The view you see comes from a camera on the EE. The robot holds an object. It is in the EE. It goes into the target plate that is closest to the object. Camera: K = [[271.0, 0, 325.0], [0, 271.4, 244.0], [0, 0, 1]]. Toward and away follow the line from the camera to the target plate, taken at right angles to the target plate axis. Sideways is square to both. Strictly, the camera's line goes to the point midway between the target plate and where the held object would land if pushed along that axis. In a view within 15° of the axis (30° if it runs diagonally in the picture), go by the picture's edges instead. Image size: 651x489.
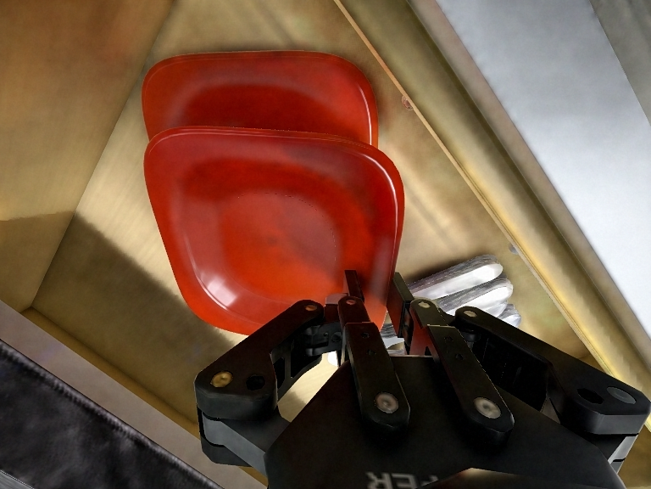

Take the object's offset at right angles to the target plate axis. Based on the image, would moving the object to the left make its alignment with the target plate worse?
No
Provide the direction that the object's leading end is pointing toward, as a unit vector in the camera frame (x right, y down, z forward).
[0.20, -0.50, 0.84]
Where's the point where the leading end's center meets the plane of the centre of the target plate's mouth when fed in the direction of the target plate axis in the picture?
(288, 234)
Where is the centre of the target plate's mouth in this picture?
(257, 191)
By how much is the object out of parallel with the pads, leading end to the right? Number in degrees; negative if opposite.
+11
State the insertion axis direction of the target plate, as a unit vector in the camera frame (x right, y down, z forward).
[0.22, -0.48, 0.85]
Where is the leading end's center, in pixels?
(277, 249)
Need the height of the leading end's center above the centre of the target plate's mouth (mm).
21.9 mm
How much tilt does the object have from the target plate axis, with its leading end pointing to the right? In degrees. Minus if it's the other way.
-1
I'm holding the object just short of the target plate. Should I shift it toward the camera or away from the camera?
I should shift it toward the camera.
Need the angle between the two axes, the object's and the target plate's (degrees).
2°
